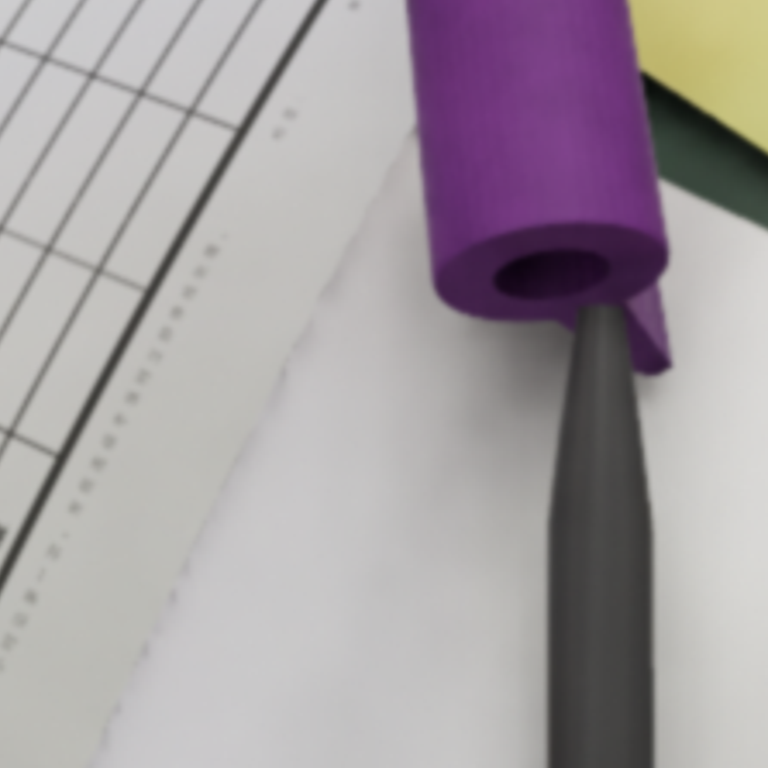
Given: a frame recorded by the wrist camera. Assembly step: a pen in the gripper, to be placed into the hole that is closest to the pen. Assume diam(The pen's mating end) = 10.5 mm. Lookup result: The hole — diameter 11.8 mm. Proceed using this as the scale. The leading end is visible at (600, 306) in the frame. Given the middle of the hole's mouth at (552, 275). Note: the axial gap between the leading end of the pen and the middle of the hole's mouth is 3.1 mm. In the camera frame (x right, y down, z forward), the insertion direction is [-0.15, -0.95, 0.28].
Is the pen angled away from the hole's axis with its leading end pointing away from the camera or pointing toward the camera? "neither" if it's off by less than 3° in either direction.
Toward
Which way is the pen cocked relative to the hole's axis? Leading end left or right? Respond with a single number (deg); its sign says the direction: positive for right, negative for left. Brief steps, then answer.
Leading end at (600, 306)
30 mm back along its center line: (600, 606)
If it were straight, that would be at (643, 596)
The difference has a component of 44.1 px left
At about 10.34 px/mm, that's 44.1 / 10.34 = 4.3 mm
Its back end leans asin(4.3 / 30) = 8° that way, so its leading end points right
=> 8
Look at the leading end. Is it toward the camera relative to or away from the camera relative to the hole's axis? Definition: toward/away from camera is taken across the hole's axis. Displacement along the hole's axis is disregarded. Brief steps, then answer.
Leading end at (600, 306), hole at (552, 275)
Gap along the axis ≈ 3.1 mm
Pushed straight in, it lands at (596, 277)
Its miss has a component of 8.8 px away from the camera
Scale that way ≈ 4.0 px/mm
Offset = 8.8 / 4.0 = 2.2 mm
=> Away
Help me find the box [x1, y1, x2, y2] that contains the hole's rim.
[493, 249, 610, 299]
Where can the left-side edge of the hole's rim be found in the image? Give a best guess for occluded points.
(492, 283)
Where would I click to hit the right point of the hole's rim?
(611, 266)
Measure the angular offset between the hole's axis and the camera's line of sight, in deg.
66
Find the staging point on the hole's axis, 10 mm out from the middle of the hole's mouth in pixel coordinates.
(564, 368)
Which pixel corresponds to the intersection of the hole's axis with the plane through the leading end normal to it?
(555, 303)
